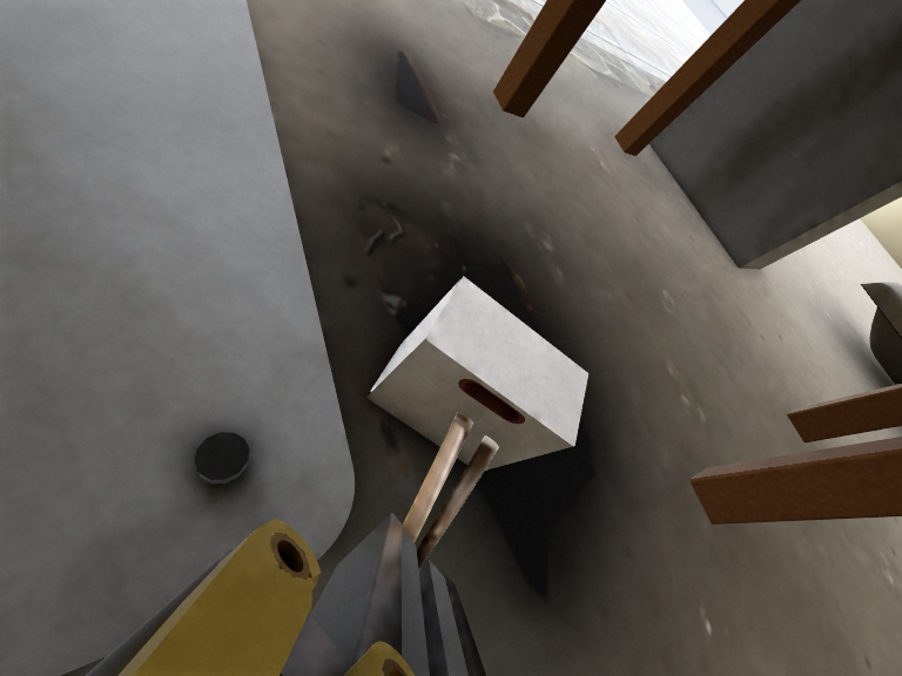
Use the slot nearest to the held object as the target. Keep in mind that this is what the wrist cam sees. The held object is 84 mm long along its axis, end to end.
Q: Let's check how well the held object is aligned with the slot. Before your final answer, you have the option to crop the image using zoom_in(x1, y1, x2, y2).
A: zoom_in(370, 290, 670, 590)
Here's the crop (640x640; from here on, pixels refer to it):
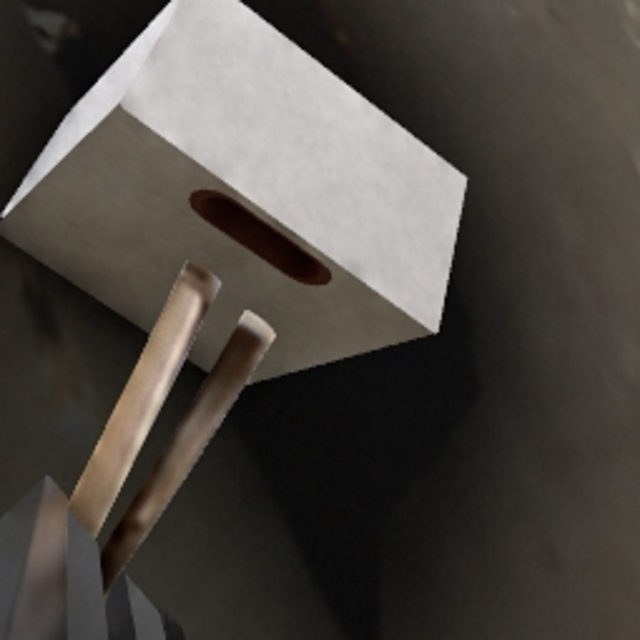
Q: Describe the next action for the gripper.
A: Tilt the held object's tail end 7 degrees to the right, pivoting on its leading end. Then push it straight in.
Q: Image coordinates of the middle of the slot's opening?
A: [259, 239]
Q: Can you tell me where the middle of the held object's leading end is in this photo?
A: [232, 294]
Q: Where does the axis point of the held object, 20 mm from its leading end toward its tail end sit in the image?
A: [182, 387]
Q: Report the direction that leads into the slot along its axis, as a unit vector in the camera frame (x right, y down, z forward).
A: [0.37, -0.69, 0.62]
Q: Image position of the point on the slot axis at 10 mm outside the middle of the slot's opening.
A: [243, 282]
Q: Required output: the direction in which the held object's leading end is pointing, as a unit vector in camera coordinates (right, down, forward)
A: [0.48, -0.65, 0.59]
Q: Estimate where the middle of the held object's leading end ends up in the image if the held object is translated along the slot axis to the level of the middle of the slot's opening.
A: [253, 242]
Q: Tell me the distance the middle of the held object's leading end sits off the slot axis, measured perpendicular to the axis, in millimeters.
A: 2.1
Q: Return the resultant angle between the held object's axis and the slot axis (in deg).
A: 7
